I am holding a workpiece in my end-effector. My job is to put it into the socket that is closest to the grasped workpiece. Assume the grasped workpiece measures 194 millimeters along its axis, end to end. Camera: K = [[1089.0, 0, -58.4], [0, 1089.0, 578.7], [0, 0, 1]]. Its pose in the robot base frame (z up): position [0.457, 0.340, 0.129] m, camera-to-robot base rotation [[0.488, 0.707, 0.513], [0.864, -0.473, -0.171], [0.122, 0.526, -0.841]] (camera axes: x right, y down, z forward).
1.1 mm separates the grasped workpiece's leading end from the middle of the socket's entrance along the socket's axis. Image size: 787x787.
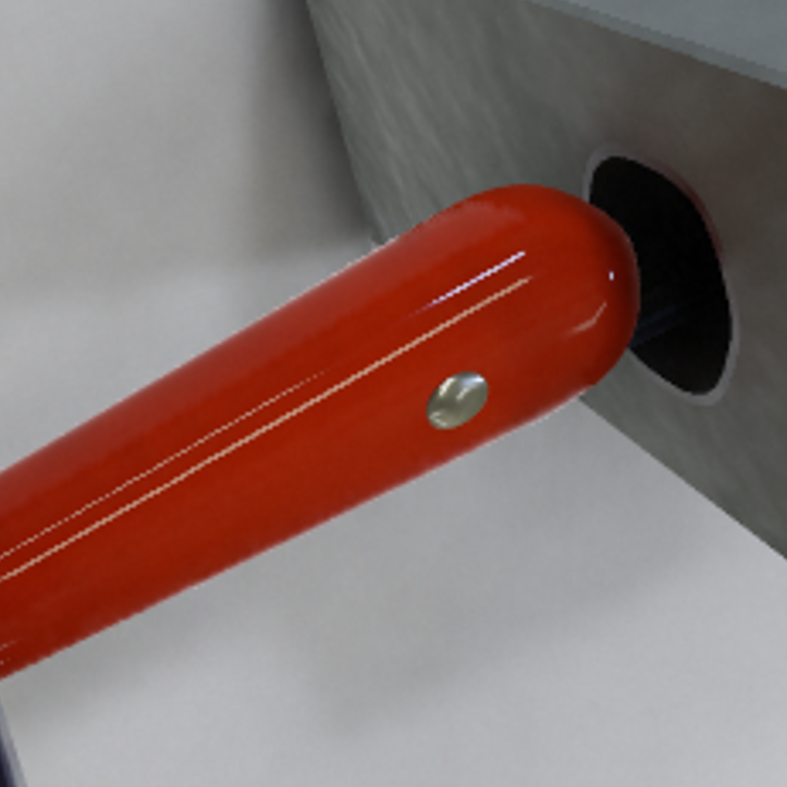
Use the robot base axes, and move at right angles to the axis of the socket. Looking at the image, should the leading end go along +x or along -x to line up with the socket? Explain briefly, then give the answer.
Move toward the bottom of the picture ≈ 3.2 mm, along [0.83, 0.00, 0.56]
Move to the far side ≈ -0.2 mm, along [0.56, 0.00, -0.83]
x: 3.2 × 0.83 + -0.2 × 0.56 = 2.5 mm
Answer: +x

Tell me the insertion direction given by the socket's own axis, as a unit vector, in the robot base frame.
[0.00, 1.00, 0.00]

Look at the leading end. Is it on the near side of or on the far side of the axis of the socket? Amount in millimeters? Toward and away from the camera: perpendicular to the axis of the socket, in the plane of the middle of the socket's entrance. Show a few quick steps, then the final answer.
Leading end at (618, 251), socket at (655, 280)
Gap along the axis ≈ 1.1 mm
Pushed straight in, it lands at (632, 243)
Its miss has a component of 1.2 px to the far side
Scale that way ≈ 6.99 px/mm
Offset = 1.2 / 6.99 = 0.2 mm
Answer: Far side, 0.2 mm

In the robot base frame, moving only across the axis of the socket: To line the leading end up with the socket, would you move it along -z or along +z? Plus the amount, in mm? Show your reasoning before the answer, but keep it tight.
Move toward the bottom of the picture ≈ 3.2 mm, along [0.83, 0.00, 0.56]
Move to the far side ≈ -0.2 mm, along [0.56, 0.00, -0.83]
z: 3.2 × 0.56 + -0.2 × -0.83 = 2.0 mm
Answer: +z, 2.0 mm

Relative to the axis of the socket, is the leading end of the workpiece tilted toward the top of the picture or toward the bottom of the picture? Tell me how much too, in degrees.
Down, 1°

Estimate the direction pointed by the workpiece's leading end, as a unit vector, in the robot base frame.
[0.01, 1.00, 0.01]

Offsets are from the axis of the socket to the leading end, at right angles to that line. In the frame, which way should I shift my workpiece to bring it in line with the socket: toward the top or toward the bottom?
bottom

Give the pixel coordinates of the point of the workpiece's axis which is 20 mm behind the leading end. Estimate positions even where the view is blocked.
(368, 381)

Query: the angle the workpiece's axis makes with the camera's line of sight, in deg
66°

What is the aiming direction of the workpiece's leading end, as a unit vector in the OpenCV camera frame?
[0.87, -0.46, -0.18]
